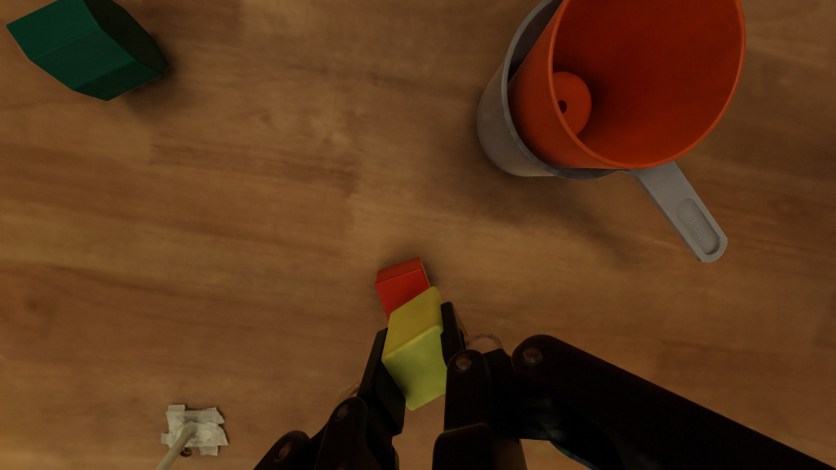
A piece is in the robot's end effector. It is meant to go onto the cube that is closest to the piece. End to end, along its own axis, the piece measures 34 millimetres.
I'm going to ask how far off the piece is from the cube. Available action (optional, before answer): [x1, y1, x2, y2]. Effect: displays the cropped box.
[310, 200, 500, 390]
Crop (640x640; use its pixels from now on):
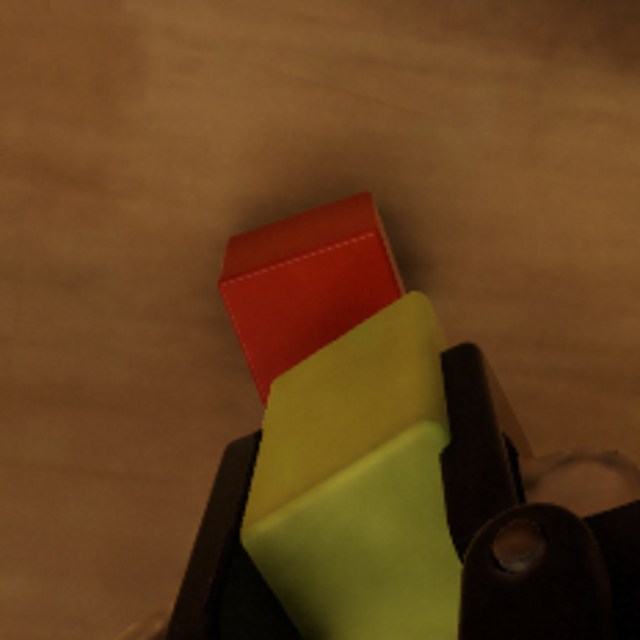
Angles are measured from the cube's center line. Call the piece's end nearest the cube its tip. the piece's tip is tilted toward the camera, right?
yes
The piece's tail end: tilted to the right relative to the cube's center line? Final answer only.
No
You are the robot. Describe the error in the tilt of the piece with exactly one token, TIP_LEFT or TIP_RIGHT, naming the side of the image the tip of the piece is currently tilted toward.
TIP_RIGHT
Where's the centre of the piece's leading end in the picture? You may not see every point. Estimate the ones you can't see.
(383, 406)
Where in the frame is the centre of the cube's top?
(324, 330)
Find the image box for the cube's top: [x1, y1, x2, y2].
[213, 226, 431, 432]
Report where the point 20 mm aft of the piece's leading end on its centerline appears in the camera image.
(384, 493)
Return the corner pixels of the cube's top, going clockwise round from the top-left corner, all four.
(213, 284), (378, 226), (431, 375), (272, 432)
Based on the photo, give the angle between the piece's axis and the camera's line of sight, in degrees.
33.3
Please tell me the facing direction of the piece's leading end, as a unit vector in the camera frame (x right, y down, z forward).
[0.01, -0.24, 0.97]
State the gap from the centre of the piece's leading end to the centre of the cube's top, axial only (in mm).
30.8
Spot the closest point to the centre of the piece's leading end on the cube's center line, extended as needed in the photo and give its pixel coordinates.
(329, 412)
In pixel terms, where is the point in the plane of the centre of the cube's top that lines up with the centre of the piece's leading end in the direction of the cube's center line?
(367, 326)
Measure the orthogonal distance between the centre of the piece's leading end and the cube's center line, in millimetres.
8.4
